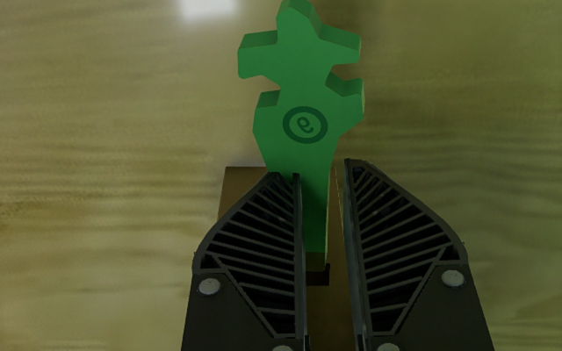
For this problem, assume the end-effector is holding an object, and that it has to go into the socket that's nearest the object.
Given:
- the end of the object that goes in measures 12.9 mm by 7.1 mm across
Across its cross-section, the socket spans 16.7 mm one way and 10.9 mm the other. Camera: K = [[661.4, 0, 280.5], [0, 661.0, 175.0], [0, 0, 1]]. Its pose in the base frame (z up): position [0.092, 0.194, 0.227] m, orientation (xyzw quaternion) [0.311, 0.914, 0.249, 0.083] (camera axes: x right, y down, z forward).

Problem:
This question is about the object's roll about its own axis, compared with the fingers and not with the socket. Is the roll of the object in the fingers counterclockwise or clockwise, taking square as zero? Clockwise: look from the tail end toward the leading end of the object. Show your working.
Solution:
Across its leading end, its midline runs from [283, 262] to [323, 265]
Square in the fingers, that would run from [283, 264] to [323, 263]
So it's rolled about 8° clockwise
So: Clockwise
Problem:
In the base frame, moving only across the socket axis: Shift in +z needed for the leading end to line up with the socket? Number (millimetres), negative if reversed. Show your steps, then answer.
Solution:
Move right ≈ 0.2 mm, along [-0.79, 0.61, 0.05]
Move away from the camera ≈ 0.7 mm, along [-0.04, 0.03, -1.00]
z: 0.2 × 0.05 + 0.7 × -1.0 = -0.7 mm
So: -0.7
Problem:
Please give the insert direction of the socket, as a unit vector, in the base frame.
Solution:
[0.61, 0.79, 0.00]
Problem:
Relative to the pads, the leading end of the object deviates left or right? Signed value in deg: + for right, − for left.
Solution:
-2
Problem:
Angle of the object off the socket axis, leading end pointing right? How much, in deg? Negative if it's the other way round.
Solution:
1
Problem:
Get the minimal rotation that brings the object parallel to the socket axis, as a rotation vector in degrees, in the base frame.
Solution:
[8, -6, -1]
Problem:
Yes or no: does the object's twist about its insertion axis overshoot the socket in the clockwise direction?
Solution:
Yes
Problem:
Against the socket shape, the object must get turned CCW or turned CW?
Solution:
CCW
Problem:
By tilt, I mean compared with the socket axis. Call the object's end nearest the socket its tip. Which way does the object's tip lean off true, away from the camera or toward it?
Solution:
Away
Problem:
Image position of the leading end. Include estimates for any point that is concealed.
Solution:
[303, 264]
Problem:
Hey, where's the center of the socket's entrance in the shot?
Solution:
[303, 274]
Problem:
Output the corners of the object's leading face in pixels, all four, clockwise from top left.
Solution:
[285, 253], [324, 257], [322, 274], [281, 270]
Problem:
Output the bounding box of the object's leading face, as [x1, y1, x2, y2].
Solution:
[281, 253, 324, 274]
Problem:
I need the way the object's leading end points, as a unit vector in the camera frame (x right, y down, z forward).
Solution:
[0.03, 0.77, 0.64]
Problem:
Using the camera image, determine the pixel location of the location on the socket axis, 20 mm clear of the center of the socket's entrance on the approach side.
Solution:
[304, 220]
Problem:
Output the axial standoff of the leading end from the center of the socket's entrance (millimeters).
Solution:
4.4
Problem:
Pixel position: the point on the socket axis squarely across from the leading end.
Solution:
[304, 262]
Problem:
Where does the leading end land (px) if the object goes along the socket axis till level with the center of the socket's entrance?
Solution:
[303, 275]
